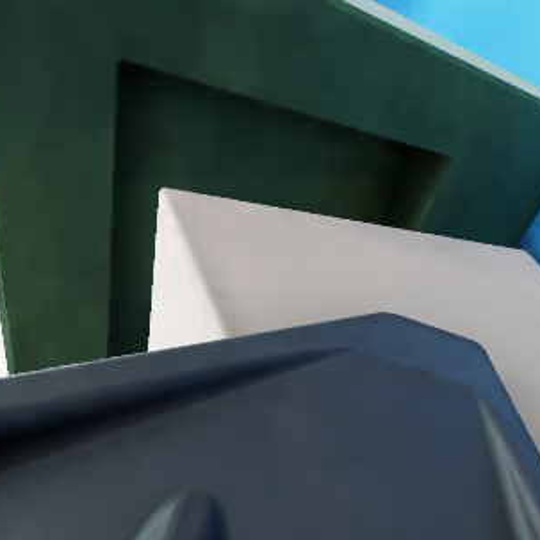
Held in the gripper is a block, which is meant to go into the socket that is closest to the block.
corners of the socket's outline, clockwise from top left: (117, 57), (454, 157), (347, 377), (104, 404)
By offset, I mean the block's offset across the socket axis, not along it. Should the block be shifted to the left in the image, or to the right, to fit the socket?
It should be shifted to the right.
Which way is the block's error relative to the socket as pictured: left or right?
Left
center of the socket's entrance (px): (278, 281)
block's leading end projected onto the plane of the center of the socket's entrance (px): (269, 295)
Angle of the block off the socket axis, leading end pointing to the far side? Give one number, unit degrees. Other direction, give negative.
4
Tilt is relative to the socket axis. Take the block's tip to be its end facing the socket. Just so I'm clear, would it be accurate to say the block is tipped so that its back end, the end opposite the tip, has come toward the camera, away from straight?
Yes
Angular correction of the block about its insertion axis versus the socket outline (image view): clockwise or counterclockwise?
clockwise
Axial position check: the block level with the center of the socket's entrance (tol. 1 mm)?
no
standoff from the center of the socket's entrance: 23 mm
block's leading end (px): (324, 374)
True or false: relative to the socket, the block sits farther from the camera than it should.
True
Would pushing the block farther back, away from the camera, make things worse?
Yes
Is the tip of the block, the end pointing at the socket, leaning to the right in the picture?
Yes
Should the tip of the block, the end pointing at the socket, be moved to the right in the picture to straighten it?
No
